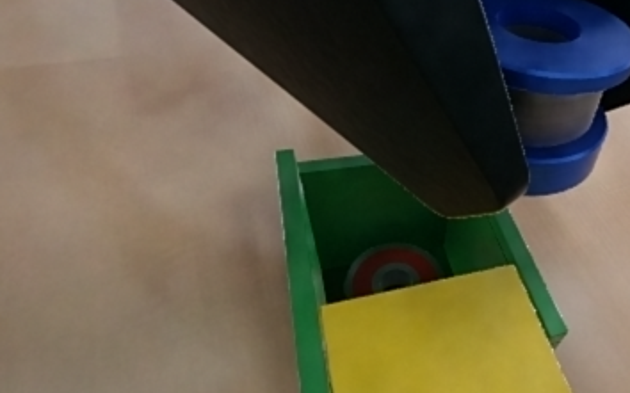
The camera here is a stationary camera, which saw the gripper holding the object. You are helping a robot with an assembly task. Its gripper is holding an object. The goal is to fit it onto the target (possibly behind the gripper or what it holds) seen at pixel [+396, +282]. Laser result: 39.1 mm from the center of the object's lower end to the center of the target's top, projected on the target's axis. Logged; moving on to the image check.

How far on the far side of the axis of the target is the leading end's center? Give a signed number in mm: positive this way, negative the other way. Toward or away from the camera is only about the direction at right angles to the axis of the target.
-1.2

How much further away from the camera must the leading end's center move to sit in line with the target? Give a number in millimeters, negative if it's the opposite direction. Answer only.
1.2

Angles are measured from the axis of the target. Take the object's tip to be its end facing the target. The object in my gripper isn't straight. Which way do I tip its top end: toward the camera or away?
Toward the camera.
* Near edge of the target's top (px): [386, 329]
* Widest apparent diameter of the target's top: 103 px
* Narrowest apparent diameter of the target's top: 86 px
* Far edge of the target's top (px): [405, 242]
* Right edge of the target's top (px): [446, 289]
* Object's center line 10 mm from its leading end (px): [530, 62]
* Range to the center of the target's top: 8.4 cm
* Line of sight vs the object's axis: 55.0°
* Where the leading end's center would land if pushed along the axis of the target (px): [468, 298]
